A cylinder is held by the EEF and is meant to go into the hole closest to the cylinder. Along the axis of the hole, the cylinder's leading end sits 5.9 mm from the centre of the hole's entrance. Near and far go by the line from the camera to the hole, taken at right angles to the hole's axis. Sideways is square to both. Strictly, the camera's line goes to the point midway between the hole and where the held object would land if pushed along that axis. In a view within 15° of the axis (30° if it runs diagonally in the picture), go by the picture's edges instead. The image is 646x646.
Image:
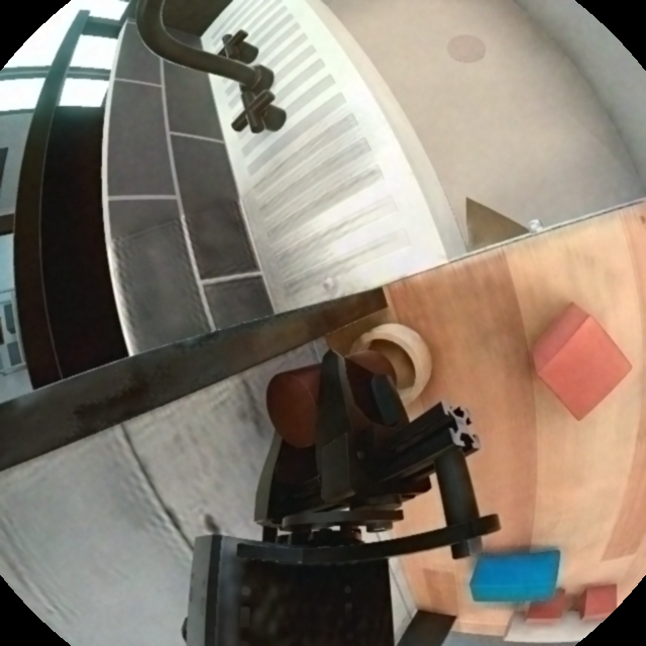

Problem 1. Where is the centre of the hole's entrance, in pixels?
(382, 372)
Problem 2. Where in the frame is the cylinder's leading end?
(371, 378)
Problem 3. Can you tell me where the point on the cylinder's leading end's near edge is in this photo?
(390, 361)
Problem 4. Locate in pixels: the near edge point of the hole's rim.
(405, 351)
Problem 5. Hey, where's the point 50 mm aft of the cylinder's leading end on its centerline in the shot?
(291, 410)
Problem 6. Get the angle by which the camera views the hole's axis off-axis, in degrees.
33°
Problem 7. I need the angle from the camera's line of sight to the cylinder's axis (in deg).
36°
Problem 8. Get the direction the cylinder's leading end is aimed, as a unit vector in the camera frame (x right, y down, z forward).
[0.67, -0.08, 0.73]
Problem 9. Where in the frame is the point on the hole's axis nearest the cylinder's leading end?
(377, 376)
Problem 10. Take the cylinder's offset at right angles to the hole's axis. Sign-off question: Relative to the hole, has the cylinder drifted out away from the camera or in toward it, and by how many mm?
Out away from the camera, 3.2 mm
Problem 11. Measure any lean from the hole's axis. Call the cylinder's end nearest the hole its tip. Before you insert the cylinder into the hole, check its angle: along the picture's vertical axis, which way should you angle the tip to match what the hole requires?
Up
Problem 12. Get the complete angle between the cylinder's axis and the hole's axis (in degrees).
10°
